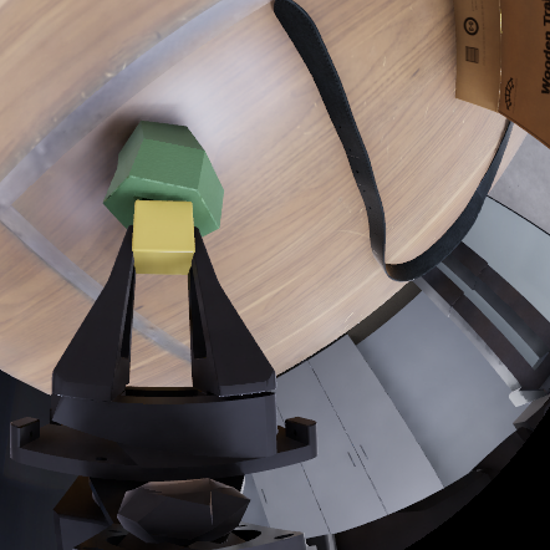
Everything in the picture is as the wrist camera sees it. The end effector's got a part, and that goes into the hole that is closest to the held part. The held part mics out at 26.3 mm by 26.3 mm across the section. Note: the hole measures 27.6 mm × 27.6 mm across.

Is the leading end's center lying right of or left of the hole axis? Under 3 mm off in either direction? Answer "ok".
ok

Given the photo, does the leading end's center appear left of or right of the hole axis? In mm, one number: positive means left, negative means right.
-1

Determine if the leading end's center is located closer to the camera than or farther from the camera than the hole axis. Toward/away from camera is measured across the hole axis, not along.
Closer

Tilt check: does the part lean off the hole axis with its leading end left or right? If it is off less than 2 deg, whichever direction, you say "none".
Left

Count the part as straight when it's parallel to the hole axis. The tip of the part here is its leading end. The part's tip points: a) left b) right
a
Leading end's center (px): (162, 215)
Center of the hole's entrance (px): (159, 216)
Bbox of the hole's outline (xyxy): [133, 195, 188, 235]
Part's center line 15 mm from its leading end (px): (162, 242)
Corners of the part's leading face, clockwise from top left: (135, 199), (192, 200), (186, 229), (137, 228)
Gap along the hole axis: 4 mm
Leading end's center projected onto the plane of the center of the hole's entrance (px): (164, 209)
